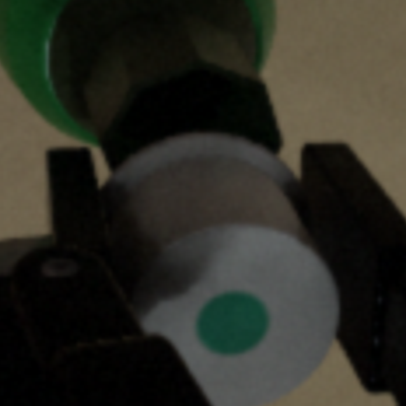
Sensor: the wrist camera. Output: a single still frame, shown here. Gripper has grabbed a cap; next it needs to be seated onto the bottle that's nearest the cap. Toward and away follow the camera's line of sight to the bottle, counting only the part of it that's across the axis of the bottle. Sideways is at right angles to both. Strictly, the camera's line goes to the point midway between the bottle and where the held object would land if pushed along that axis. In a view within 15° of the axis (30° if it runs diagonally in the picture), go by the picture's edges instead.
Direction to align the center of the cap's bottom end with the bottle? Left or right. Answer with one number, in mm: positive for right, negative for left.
+4.9
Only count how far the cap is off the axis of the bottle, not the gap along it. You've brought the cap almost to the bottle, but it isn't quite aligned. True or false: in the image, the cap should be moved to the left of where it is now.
False
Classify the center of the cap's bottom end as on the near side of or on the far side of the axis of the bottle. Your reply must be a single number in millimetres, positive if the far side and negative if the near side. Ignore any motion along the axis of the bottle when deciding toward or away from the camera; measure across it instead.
+12.3
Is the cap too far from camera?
Yes
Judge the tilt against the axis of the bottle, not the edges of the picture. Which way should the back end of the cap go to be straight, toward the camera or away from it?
Away from the camera, by 4°.
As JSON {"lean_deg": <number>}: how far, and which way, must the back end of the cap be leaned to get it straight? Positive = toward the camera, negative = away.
{"lean_deg": -4}
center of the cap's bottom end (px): [196, 235]
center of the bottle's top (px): [191, 144]
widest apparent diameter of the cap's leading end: 230 px
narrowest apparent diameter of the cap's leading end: 200 px
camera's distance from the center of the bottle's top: 16.3 cm
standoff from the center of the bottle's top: 5.6 mm
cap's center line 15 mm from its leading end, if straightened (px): [220, 295]
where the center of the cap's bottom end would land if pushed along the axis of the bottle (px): [188, 215]
